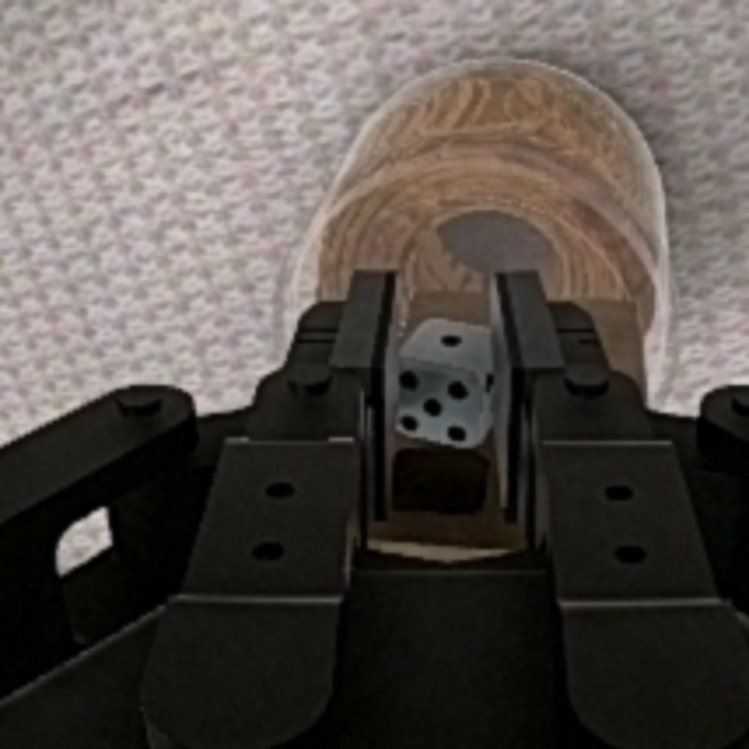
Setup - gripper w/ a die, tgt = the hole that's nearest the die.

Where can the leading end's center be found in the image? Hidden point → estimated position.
(450, 422)

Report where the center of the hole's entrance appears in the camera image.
(436, 480)

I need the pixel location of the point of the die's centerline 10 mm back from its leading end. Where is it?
(450, 369)

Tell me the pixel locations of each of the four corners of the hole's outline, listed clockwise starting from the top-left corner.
(393, 446), (491, 453), (482, 516), (376, 507)

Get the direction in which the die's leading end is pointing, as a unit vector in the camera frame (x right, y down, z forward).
[0.02, 0.91, 0.42]

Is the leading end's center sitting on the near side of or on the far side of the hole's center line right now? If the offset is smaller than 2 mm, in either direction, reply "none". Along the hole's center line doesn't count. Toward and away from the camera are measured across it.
far side

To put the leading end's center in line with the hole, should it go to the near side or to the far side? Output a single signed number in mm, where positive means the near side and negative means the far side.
+9.6

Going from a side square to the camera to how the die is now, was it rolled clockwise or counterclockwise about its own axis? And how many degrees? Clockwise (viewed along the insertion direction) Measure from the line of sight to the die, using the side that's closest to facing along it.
20° clockwise

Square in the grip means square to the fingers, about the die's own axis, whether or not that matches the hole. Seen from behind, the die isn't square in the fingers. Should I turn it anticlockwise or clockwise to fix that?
anticlockwise

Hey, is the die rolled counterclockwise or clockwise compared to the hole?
clockwise

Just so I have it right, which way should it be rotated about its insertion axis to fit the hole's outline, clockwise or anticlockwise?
Anticlockwise

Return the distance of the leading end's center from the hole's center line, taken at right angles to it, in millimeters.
9.8
